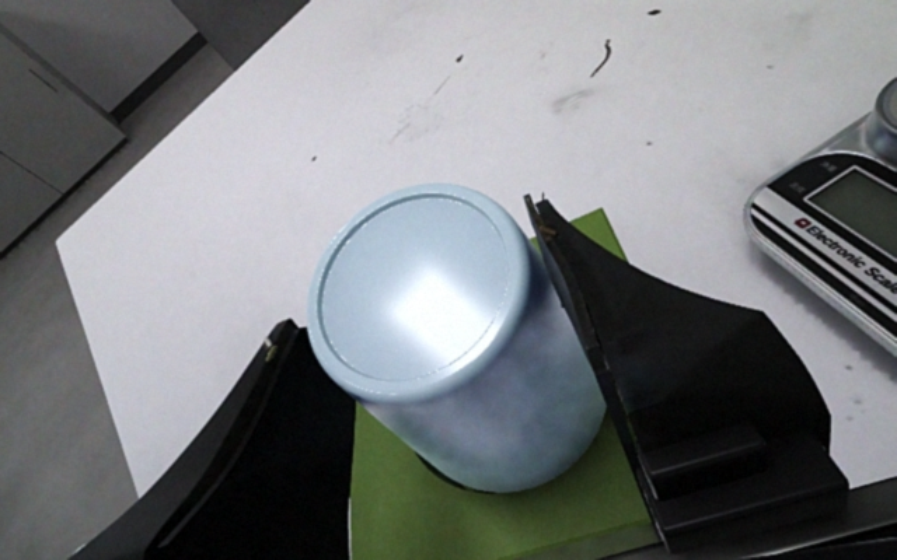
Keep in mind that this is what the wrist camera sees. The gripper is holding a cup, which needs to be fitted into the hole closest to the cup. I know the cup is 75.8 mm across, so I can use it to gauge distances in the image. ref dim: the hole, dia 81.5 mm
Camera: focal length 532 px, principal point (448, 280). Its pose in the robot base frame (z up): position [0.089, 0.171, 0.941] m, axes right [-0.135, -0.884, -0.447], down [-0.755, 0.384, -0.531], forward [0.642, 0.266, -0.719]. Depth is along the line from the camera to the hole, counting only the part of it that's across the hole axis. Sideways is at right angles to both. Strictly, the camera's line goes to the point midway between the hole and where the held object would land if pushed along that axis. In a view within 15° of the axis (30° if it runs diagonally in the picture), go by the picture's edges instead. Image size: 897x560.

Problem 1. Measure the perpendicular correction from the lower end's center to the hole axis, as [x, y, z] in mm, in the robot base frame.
[4.5, 3.7, 0.0]
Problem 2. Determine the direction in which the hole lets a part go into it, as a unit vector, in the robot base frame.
[0.00, 0.00, -1.00]
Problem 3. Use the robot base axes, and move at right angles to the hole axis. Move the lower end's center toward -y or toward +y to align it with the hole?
+y
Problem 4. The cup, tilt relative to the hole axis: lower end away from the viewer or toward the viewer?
away
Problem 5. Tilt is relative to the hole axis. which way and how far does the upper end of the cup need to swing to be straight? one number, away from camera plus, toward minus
+11°
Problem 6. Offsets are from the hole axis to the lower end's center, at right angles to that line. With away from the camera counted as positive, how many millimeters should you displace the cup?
6 mm
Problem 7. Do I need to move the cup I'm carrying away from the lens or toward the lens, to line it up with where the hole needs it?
I need to move it away from the lens.
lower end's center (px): (499, 378)
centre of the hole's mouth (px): (495, 378)
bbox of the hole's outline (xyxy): [402, 286, 605, 493]
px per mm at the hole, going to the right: 2.7
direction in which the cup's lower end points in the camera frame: [0.34, 0.43, 0.84]
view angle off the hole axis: 33°
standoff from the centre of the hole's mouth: 7 mm
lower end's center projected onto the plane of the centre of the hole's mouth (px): (507, 386)
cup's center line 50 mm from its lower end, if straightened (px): (433, 309)
